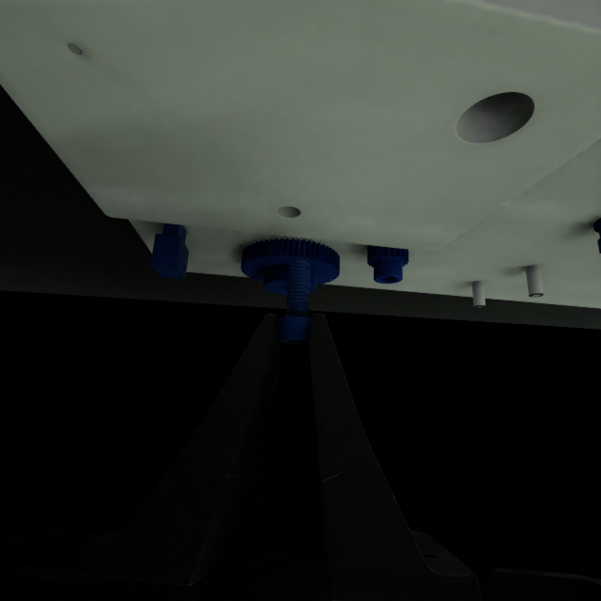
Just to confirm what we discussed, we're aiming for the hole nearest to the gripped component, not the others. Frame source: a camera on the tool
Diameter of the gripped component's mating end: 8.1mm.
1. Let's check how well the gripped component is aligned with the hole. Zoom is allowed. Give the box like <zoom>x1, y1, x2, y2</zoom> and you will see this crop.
<zoom>210, 150, 410, 350</zoom>
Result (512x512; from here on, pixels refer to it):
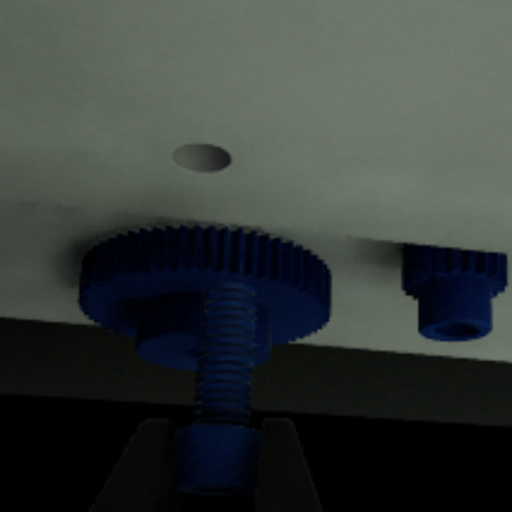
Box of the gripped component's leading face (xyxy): [201, 282, 257, 301]

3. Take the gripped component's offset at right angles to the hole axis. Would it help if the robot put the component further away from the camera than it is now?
Yes

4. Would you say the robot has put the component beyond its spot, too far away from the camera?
No
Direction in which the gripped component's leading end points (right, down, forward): [0.05, -0.97, 0.23]
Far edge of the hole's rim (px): [201, 173]
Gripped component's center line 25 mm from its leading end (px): [219, 466]
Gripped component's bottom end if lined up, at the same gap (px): [193, 300]
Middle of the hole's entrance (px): [201, 159]
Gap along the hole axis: 23 mm
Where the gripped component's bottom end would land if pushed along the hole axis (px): [235, 146]
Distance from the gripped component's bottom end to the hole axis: 7 mm
